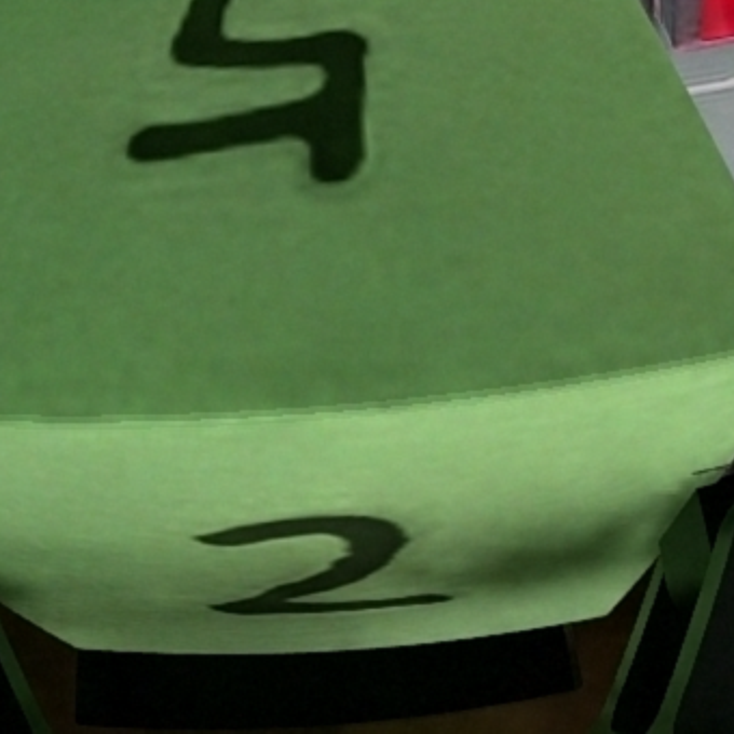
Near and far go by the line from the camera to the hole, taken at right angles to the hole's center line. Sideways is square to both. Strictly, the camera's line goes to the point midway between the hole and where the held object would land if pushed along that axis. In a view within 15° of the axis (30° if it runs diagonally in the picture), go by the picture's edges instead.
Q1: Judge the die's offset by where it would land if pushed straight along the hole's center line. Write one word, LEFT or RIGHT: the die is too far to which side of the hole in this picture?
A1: RIGHT
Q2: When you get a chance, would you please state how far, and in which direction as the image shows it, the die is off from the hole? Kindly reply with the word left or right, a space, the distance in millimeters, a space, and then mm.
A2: right 8.6 mm
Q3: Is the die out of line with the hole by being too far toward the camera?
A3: No
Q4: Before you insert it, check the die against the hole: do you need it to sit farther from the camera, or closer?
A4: Closer
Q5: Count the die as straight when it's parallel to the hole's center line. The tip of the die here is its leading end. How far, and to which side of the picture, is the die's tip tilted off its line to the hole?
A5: 5° to the left
